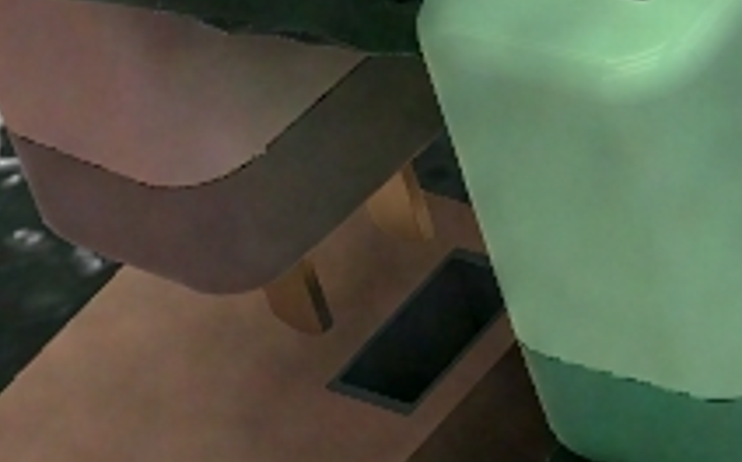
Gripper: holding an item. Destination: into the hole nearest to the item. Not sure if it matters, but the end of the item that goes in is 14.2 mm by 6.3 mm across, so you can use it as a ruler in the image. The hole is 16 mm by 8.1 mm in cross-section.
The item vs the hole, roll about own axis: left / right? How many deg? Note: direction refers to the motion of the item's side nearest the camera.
4° left

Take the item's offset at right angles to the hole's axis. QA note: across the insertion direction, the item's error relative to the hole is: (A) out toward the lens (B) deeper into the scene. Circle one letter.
B

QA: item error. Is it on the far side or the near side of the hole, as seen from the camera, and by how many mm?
Far side, 6 mm

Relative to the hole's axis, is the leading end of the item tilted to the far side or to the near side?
Near side

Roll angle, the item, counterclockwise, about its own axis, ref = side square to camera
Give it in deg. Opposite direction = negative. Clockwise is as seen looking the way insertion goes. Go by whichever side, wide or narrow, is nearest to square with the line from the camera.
34

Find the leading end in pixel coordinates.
[357, 281]

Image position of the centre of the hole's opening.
[432, 330]

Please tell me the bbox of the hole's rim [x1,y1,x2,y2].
[337, 256, 527, 405]

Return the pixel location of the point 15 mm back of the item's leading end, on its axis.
[306, 143]

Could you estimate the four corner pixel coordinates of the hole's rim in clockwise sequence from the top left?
[452, 256], [527, 280], [411, 405], [337, 380]

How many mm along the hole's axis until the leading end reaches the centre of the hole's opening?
3 mm
